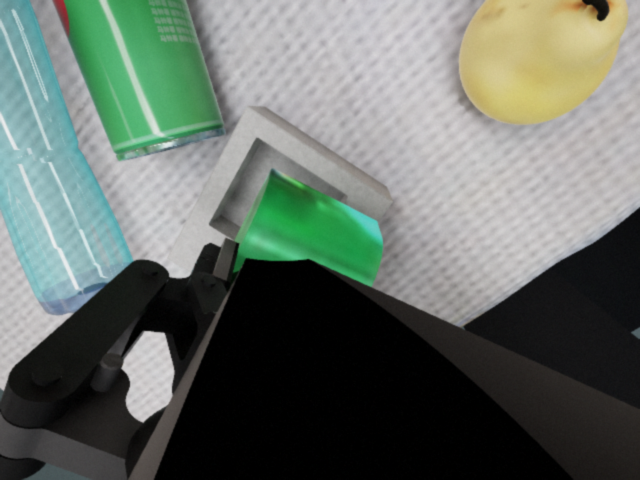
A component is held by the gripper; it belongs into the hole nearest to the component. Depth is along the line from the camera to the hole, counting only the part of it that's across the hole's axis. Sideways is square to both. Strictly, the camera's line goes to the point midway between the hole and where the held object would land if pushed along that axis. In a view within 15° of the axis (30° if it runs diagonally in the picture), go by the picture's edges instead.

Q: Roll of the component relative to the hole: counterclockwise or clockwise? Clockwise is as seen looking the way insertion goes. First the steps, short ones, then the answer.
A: Across its leading end, its midline runs from (245, 217) to (347, 264)
Matched to the hole, that would run from (247, 215) to (346, 266)
So it's rolled about 3° counterclockwise
=> Counterclockwise
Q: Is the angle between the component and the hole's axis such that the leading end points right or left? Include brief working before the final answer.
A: Leading end at (298, 241)
10 mm back along its center line: (298, 251)
If it were straight, that would be at (296, 248)
The difference has a component of 3.9 px right
At about 1.93 px/mm, that's 3.9 / 1.93 = 2.0 mm
Its back end leans asin(2.0 / 10) = 12° that way, so its leading end points left
=> Left
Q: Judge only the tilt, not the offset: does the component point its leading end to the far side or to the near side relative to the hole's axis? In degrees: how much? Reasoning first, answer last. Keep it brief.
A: Leading end at (298, 241)
10 mm back along its center line: (298, 251)
If it were straight, that would be at (296, 248)
The difference has a component of 2.2 px to the far side
At about 1.8 px/mm, that's 2.2 / 1.8 = 1.2 mm
Its back end leans asin(1.2 / 10) = 7° that way, so its leading end points to the near side
=> 7 degrees to the near side
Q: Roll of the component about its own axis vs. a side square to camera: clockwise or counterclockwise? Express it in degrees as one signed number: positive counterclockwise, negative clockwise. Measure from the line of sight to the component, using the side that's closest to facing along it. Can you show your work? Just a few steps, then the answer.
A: Across its leading end, its midline runs from (245, 217) to (347, 264)
Square to the camera, that would run from (241, 239) to (355, 244)
So it's rolled about 26° clockwise
=> -26
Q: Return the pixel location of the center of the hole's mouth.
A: (276, 210)
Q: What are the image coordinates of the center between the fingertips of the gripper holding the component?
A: (290, 286)
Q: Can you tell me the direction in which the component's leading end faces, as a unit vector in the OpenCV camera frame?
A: [-0.03, -0.51, 0.86]
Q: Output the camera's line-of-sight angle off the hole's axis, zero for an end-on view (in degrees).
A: 18
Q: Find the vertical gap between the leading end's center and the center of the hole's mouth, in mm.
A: 28.6
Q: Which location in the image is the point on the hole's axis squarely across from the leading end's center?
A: (266, 224)
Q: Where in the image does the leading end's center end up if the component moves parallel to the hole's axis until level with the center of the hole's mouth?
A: (305, 226)
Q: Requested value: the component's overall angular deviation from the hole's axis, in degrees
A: 14
